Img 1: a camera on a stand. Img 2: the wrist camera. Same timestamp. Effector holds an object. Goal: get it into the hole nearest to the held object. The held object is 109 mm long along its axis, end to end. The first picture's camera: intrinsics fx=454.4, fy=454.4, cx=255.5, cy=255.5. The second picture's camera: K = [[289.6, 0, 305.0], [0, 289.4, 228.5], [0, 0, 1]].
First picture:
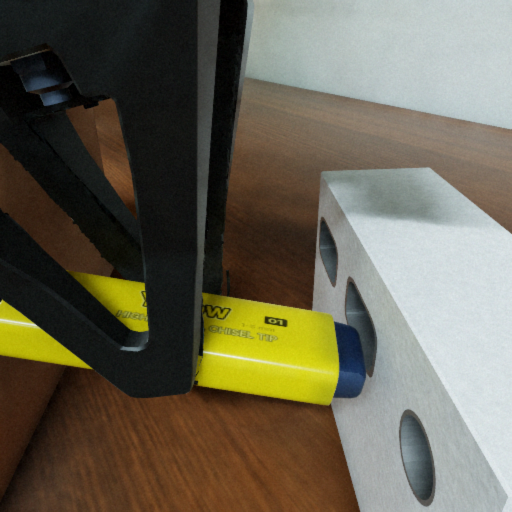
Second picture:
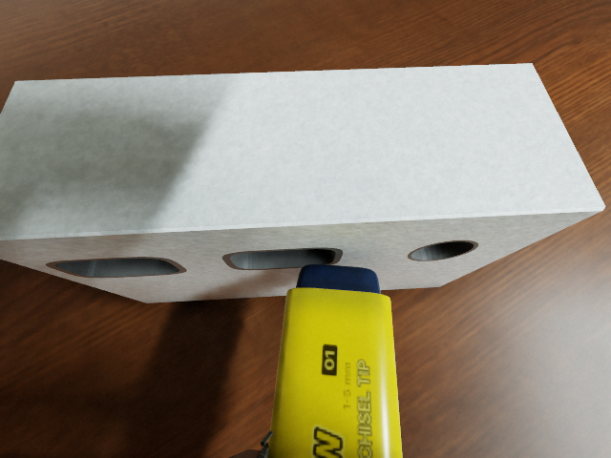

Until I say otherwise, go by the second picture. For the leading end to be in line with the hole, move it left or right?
left

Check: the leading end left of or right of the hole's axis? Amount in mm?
13.3 mm right

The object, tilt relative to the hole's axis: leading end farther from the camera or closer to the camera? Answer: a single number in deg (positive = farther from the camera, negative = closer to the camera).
9

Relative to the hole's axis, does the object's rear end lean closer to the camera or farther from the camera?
closer

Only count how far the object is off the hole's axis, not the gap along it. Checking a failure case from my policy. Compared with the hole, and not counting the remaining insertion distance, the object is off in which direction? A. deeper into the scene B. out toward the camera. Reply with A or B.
A

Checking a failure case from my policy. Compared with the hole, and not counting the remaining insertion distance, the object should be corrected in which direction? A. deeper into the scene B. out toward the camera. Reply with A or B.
B

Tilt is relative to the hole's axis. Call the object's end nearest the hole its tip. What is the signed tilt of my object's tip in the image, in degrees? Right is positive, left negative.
8°
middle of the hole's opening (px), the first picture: (358, 323)
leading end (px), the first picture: (359, 361)
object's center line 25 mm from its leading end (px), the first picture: (256, 345)
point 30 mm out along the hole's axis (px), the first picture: (245, 329)
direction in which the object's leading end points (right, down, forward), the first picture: [0.99, 0.16, 0.01]
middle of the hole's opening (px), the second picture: (283, 260)
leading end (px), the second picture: (337, 271)
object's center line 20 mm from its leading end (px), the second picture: (335, 357)
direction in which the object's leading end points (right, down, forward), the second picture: [0.08, -0.85, 0.52]
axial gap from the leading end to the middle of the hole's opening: 3.4 mm
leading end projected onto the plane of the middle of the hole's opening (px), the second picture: (336, 258)
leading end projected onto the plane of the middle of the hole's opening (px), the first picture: (373, 360)

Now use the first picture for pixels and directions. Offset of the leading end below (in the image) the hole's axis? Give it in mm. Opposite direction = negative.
9.4

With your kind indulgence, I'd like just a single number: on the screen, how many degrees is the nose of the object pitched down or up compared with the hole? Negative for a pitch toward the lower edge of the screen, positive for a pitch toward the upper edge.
-12°
